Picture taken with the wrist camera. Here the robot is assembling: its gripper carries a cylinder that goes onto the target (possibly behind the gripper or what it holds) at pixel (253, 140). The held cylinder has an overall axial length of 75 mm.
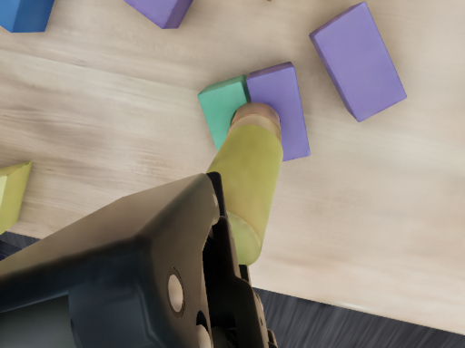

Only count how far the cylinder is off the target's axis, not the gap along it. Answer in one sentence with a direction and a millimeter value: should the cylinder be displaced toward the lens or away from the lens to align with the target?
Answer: It should be displaced 2 mm away from the lens.

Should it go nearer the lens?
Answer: No

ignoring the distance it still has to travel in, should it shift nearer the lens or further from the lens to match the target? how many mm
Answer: further from the lens, 2 mm

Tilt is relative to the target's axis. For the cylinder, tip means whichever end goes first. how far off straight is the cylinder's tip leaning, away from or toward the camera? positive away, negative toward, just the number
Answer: -11°

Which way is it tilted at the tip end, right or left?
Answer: right

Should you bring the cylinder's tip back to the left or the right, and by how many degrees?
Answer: The left, 8°

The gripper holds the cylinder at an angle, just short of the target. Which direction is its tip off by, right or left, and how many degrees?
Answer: Right, 8 degrees
